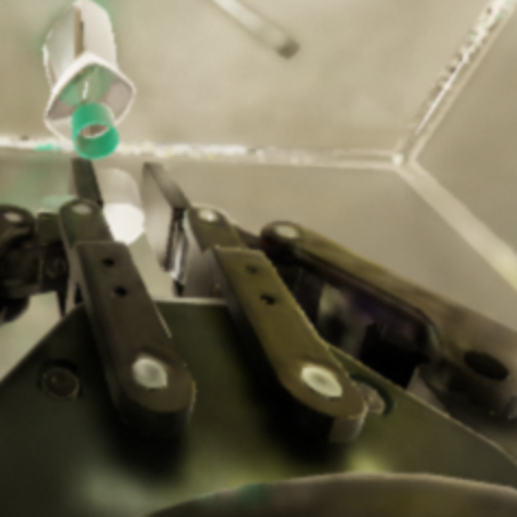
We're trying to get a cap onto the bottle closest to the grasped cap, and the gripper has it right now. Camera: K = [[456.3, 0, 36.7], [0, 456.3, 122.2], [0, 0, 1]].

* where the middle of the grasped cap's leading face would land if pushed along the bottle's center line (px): (97, 146)
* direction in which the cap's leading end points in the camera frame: [-0.03, -0.56, 0.83]
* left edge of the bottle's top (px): (72, 145)
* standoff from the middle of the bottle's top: 29.5 mm
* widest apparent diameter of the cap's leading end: 60 px
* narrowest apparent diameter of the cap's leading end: 44 px
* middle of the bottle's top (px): (95, 140)
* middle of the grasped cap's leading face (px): (106, 191)
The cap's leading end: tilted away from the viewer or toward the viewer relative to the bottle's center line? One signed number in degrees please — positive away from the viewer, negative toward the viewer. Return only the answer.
-1
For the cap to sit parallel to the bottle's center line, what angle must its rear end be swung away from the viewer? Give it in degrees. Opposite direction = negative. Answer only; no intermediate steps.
-1
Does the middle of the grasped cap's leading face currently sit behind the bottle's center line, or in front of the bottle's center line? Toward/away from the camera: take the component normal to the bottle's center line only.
behind
